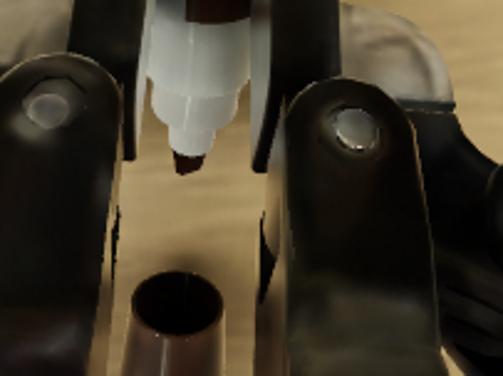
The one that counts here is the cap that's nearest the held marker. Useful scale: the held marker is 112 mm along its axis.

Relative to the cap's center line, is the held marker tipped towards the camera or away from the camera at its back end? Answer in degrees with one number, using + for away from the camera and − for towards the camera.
-5.7
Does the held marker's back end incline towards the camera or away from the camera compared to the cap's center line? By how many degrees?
Towards, 5.7°
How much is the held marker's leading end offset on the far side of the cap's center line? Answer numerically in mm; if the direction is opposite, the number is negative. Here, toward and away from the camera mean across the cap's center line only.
-0.4
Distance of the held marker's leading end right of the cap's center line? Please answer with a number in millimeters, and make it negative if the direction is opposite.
0.3
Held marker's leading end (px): [190, 173]
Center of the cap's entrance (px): [177, 302]
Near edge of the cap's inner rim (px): [174, 335]
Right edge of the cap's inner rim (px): [220, 305]
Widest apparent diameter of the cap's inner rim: 86 px
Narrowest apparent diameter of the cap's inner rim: 62 px
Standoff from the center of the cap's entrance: 25.6 mm
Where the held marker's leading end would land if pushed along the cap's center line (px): [179, 304]
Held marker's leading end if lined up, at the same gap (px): [188, 172]
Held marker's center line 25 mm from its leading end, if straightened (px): [202, 28]
